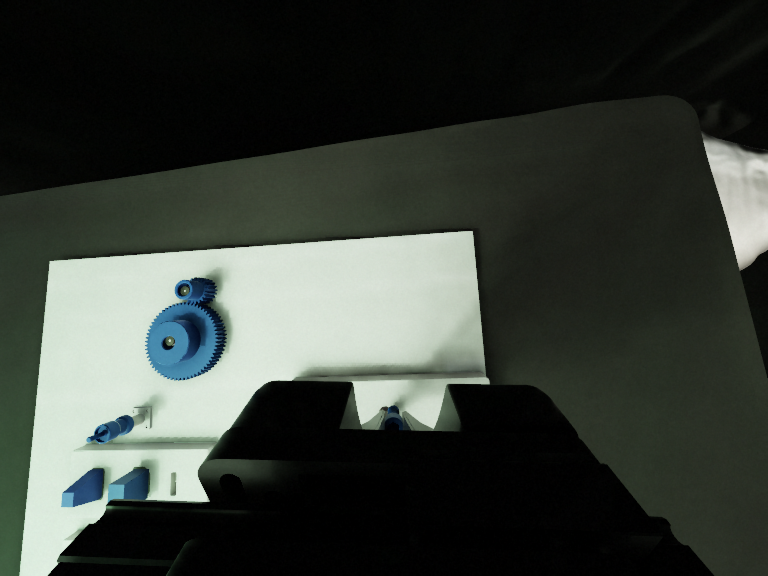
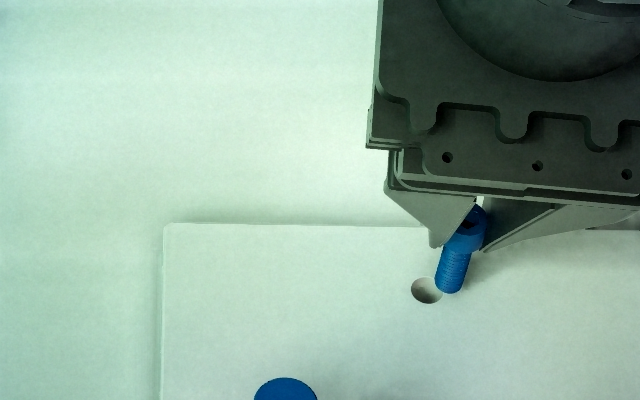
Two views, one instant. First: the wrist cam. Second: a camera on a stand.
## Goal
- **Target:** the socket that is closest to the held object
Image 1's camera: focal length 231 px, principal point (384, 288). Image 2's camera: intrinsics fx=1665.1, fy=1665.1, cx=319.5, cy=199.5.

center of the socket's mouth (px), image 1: (385, 413)
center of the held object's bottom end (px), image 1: (393, 411)
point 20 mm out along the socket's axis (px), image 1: (383, 426)
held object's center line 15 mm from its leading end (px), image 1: (393, 419)
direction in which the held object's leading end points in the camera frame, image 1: [0.05, 0.16, 0.99]
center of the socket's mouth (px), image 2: (427, 289)
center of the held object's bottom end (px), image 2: (448, 282)
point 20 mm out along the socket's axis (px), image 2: (436, 248)
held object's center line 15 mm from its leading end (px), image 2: (457, 248)
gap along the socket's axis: 1.4 mm
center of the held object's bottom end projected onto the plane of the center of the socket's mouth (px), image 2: (447, 285)
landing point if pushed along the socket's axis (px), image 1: (393, 410)

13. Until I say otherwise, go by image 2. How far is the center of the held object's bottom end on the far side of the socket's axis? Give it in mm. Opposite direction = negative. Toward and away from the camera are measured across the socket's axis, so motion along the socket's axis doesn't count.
3.3

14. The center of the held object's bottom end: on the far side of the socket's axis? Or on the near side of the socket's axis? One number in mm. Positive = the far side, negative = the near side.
3.3

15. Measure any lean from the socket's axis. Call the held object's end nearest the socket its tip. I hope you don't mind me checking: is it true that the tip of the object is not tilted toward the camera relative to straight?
No

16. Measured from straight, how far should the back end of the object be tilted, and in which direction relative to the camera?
4°, toward the camera

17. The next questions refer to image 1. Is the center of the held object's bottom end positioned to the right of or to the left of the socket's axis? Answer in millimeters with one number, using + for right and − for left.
5.5

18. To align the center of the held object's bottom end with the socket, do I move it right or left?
left

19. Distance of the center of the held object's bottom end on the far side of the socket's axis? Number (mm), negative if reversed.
-2.7

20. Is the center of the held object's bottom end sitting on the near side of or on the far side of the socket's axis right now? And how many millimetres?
near side, 2.7 mm
